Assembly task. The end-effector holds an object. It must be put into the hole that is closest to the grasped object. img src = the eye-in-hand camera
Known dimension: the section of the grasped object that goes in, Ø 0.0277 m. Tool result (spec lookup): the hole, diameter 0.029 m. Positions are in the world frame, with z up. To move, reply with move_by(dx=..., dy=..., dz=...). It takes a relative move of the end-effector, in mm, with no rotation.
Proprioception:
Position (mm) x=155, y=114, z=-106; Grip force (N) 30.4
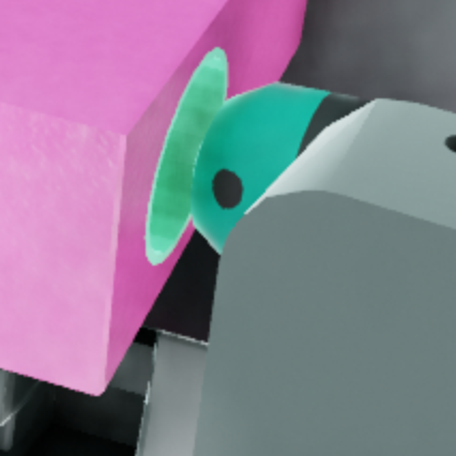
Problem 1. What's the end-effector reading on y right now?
114
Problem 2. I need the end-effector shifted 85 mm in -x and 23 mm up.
move_by(dx=-85, dy=0, dz=23)
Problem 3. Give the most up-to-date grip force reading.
30.4 N
